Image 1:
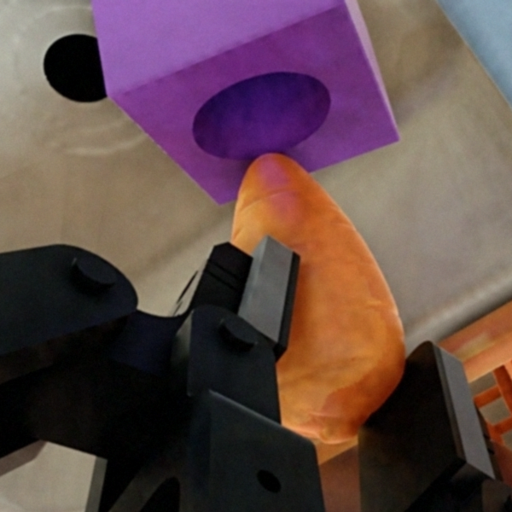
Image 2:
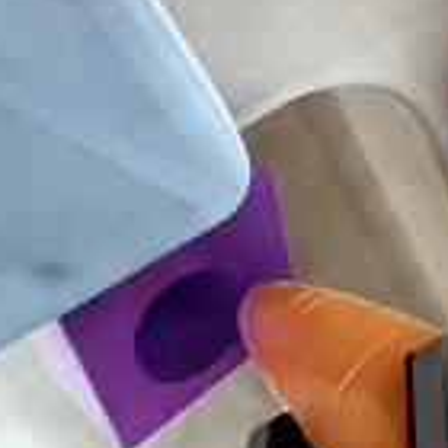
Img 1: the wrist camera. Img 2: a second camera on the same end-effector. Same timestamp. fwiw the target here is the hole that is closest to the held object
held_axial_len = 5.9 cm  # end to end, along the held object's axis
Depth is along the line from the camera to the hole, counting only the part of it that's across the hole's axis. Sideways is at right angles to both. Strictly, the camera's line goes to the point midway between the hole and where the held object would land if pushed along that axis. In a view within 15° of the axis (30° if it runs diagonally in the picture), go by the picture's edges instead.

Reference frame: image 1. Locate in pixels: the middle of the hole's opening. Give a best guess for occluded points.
(262, 119)
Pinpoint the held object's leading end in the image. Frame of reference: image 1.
(269, 158)
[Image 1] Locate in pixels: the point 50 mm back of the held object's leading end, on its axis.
(331, 392)
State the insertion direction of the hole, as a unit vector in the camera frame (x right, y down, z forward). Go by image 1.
[-0.21, -0.92, 0.34]
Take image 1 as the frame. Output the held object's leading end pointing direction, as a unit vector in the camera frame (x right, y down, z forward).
[-0.22, -0.91, 0.35]
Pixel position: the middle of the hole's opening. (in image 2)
(193, 325)
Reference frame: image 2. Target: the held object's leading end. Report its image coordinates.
(249, 299)
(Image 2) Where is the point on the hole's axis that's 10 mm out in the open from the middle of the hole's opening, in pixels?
(224, 351)
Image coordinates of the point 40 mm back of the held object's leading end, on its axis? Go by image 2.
(390, 402)
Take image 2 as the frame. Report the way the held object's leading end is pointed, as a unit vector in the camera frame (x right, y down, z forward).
[-0.70, -0.41, 0.59]
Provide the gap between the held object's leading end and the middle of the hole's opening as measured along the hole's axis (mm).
0 mm
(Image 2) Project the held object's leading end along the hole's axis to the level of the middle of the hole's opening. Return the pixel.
(248, 298)
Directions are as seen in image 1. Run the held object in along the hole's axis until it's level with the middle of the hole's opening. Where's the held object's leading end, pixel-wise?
(269, 156)
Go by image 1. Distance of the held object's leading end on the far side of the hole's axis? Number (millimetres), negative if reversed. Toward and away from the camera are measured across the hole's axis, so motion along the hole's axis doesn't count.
+14
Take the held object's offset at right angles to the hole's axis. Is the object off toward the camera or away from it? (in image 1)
away
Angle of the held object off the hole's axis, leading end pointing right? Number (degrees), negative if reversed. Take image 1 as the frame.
-1.2
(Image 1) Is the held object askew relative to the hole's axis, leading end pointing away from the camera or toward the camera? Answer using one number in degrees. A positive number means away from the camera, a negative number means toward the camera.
+0.4
